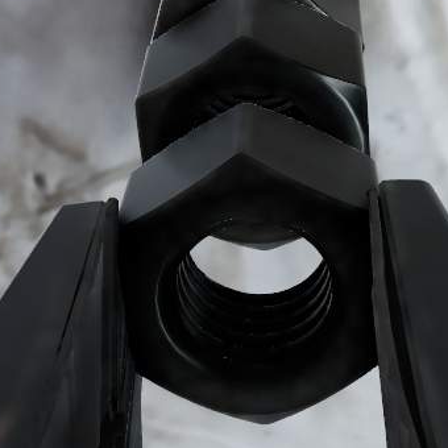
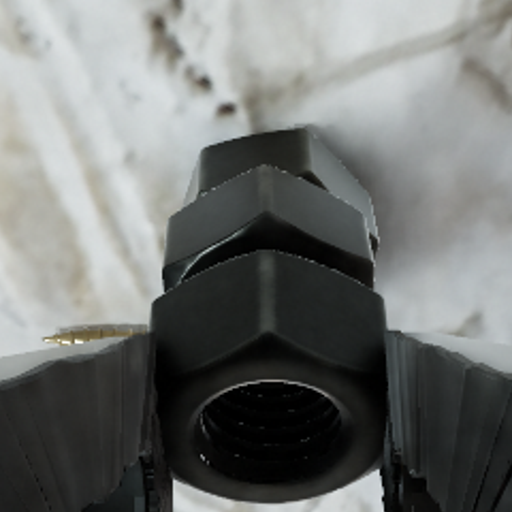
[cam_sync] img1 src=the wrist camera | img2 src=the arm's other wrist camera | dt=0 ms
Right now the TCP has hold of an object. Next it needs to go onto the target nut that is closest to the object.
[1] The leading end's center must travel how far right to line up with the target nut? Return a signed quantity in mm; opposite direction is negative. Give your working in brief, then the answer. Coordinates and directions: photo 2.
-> Leading end at [269, 337], target nut at [270, 322]
Gap along the axis ≈ 6.3 mm
Pushed straight on, it lands at [268, 299]
Its miss has a component of 1.6 px left
Scale that way ≈ 10.04 px/mm
Offset = 1.6 / 10.04 = 0.2 mm
So: 0.2
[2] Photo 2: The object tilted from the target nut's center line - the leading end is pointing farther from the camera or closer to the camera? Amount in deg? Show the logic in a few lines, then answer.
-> Leading end at [269, 337]
10 mm back along its center line: [271, 419]
If it were straight, that would be at [272, 405]
The difference has a component of 14.8 px farther from the camera
At about 8.7 px/mm, that's 14.8 / 8.7 = 1.7 mm
Its rear end leans asin(1.7 / 10) = 10° that way, so its leading end points closer to the camera
So: 10° closer
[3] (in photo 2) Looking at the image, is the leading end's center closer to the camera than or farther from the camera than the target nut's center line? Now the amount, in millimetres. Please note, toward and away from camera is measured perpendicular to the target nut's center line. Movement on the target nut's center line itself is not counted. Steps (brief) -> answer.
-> Photo 2: leading end at [269, 337], target nut at [270, 322]
Photo 1: leading end at [257, 224], target nut at [254, 156]
Let g be the gap along the axis, d the offset away from photo 2's camera, and s the offset to the right in photo 2
s ≈ -0.2 mm
In photo 2 it looks 1.4 mm out along the axis: 0.58 g + 0.81 d = 1.4
In photo 1 it looks 5.9 mm out along the axis: 0.58 g - 0.81 d + 0.11 s = 5.9
Solving: g = 6.3 mm, d = -2.8 mm
So: 2.8 mm closer
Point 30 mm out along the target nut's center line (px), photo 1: [240, 419]
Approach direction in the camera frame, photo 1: [0.03, -0.45, 0.89]
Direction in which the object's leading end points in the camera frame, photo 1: [0.03, -0.29, 0.96]
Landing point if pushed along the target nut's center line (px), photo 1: [259, 181]
